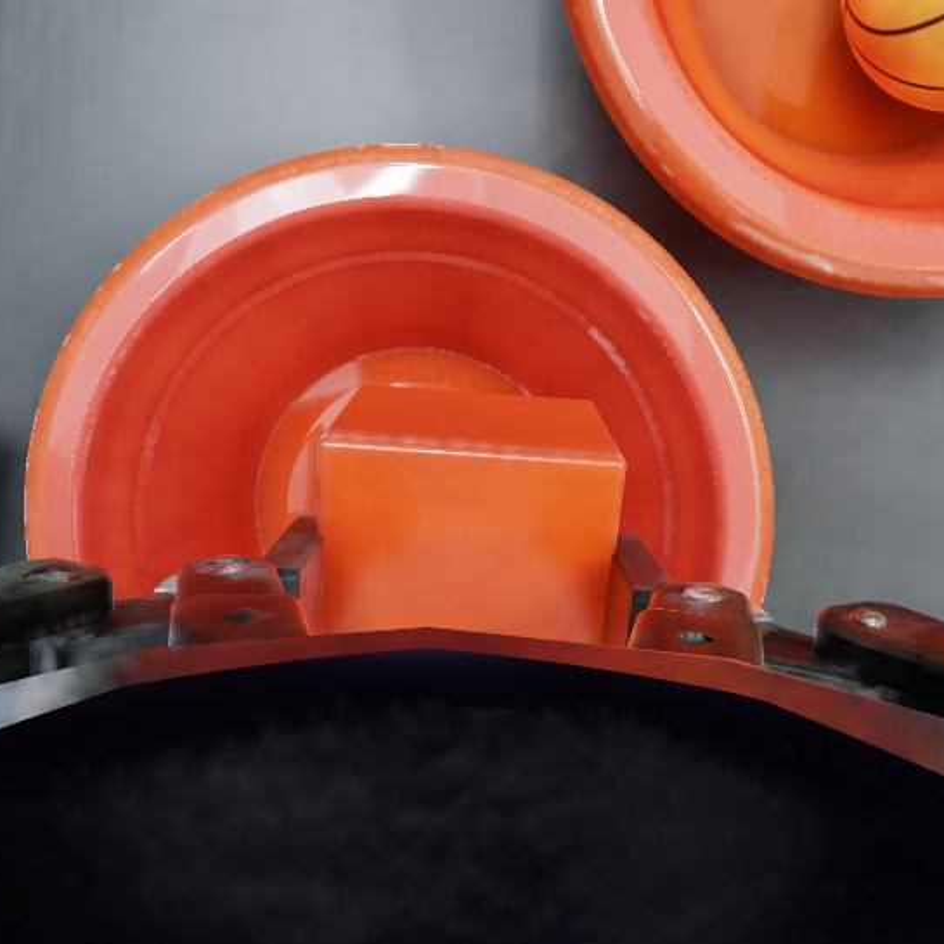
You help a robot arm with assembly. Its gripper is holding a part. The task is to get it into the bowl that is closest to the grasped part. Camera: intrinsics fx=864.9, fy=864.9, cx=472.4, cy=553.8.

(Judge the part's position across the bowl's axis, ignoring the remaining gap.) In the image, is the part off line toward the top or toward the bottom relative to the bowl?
Toward the top

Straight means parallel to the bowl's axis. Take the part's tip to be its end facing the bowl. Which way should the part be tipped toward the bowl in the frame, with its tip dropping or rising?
dropping

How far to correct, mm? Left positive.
16 mm

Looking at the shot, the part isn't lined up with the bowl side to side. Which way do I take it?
Left

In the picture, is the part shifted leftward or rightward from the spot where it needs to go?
It's shifted rightward.
